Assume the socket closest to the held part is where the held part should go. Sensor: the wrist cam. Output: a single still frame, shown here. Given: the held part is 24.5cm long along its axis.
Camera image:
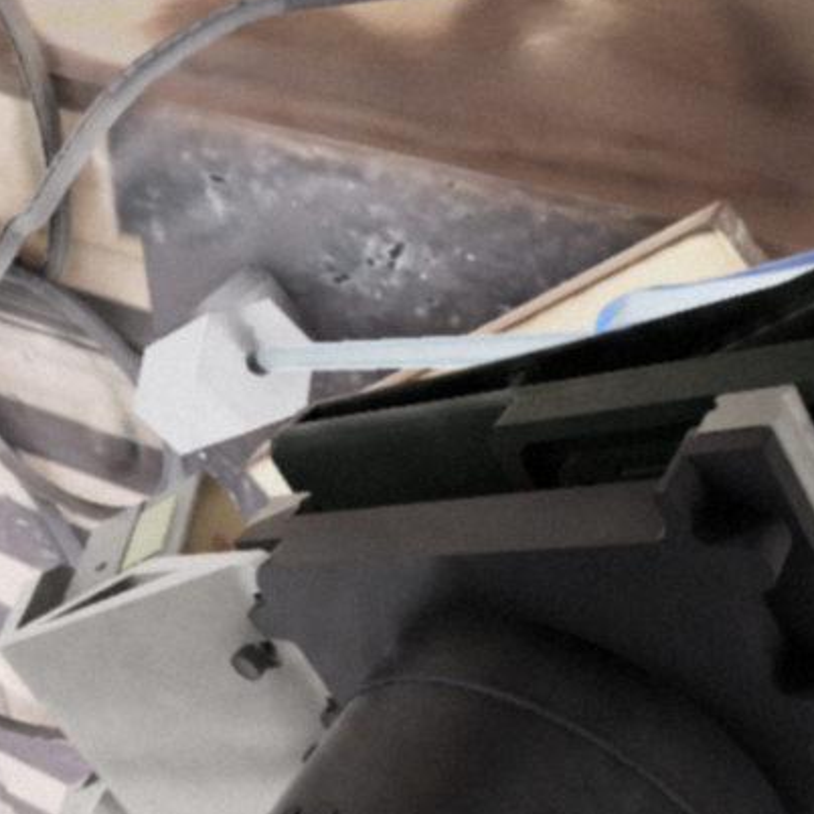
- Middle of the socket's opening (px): (259, 361)
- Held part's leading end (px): (265, 358)
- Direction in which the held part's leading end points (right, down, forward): [-0.68, 0.07, 0.73]
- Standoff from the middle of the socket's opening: 3.4 mm
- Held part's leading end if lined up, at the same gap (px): (264, 359)
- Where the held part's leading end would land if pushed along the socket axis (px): (259, 360)
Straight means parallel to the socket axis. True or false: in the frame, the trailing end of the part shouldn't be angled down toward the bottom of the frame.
True
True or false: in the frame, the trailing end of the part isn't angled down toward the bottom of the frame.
False
